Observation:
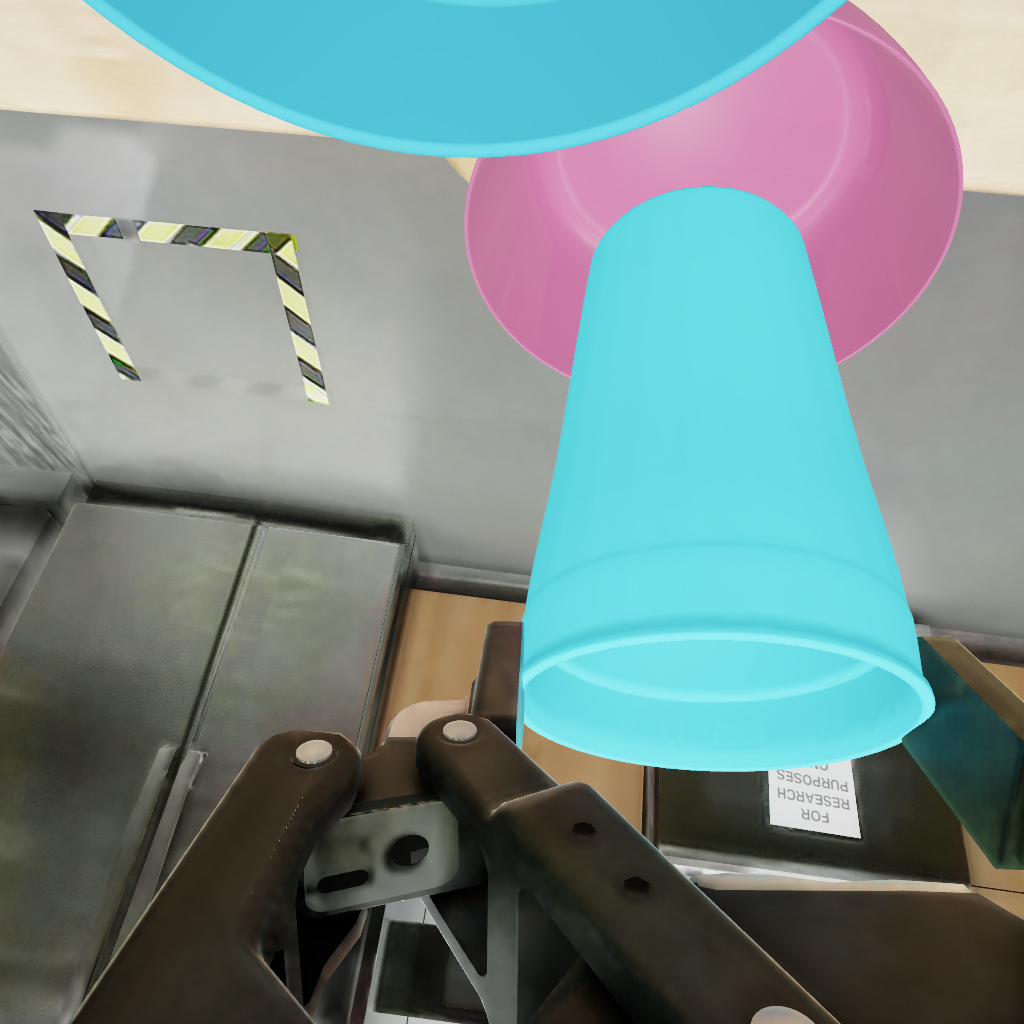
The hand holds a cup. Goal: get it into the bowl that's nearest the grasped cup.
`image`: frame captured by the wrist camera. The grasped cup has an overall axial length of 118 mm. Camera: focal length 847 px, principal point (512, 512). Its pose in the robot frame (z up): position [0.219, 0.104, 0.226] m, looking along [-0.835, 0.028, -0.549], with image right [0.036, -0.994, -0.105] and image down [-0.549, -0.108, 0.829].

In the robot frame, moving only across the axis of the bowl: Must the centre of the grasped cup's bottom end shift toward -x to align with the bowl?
No
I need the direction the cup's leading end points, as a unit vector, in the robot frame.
[0.04, 0.02, -1.00]
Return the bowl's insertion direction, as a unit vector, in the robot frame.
[0.00, 0.00, -1.00]
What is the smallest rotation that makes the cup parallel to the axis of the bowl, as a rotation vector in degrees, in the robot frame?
[-1, 2, 0]
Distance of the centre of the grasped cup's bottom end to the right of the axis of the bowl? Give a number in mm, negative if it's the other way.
-1
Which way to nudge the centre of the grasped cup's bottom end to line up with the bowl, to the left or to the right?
Right
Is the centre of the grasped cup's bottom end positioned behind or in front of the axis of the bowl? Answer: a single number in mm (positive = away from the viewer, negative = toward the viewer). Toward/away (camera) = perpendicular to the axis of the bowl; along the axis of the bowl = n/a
5
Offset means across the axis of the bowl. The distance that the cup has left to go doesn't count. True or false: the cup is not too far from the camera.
False
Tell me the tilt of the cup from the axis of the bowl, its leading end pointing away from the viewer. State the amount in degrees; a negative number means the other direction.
-2
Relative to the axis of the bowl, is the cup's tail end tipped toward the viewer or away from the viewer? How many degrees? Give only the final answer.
Away, 2°
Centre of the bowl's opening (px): (698, 247)
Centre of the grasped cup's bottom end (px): (695, 269)
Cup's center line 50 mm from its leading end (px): (700, 424)
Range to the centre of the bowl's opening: 22.9 cm
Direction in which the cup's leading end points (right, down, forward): [0.09, -0.85, 0.52]
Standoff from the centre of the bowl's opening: 2 mm
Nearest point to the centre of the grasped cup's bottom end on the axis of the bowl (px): (699, 252)
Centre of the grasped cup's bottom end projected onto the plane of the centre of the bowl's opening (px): (695, 264)
